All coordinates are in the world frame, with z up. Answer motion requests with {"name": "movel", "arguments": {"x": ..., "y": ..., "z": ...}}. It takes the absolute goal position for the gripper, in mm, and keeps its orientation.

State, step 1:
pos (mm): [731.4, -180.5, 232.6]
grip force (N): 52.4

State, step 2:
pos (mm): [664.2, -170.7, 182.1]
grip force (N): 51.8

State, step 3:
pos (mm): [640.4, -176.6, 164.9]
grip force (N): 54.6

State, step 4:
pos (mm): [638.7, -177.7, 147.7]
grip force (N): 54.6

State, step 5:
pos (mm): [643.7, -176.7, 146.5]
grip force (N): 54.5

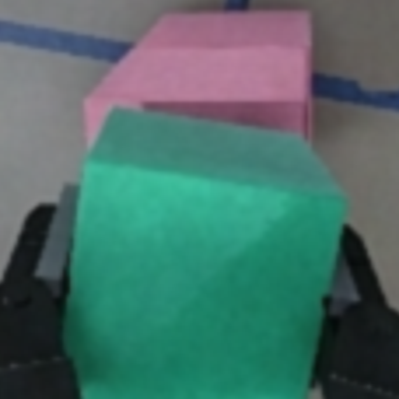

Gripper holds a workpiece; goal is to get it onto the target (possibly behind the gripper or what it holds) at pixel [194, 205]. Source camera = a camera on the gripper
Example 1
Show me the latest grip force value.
54.5 N
